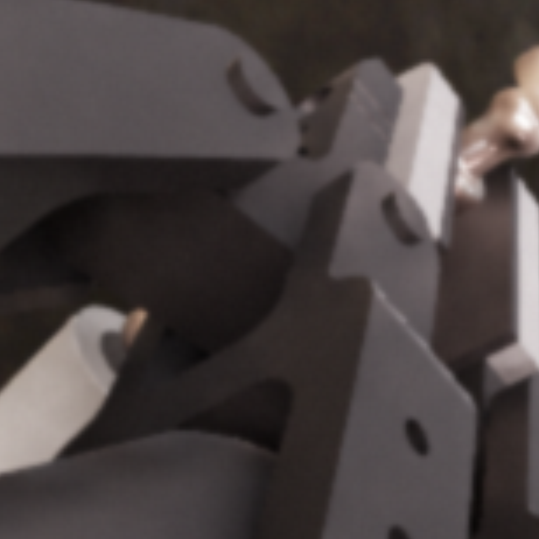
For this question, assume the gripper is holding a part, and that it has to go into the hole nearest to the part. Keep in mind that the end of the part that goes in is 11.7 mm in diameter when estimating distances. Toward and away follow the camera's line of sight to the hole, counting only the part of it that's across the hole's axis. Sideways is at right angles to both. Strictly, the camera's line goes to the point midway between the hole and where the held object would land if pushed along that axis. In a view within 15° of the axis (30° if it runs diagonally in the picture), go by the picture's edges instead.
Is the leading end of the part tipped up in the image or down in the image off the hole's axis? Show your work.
Leading end at [144, 353]
50 mm back along its center line: [431, 168]
If it were straight, that would be at [398, 112]
The difference has a component of 61.7 px down in the image
At about 7.94 px/mm, that's 61.7 / 7.94 = 7.8 mm
Its tail end leans asin(7.8 / 50) = 9° that way, so its leading end points up in the image
=> up

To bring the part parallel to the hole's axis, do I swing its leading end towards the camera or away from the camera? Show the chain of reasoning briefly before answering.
If it were straight, the part would be seen about 63° from end-on
It's seen about 57° from end-on
Its tail end leans 63 - 57 = 6° towards the camera, so its leading end points away from the camera
=> towards

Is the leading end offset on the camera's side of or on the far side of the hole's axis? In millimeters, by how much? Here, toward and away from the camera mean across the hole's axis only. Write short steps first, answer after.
Leading end at [144, 353], hole at [133, 363]
Gap along the axis ≈ 2.4 mm
Pushed straight in, it lands at [134, 363]
Its miss has a component of 0.9 px away from the camera
Scale that way ≈ 3.2 px/mm
Offset = 0.9 / 3.2 = 0.3 mm
=> far side, 0.3 mm
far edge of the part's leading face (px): [160, 339]
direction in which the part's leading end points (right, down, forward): [-0.75, 0.46, 0.48]
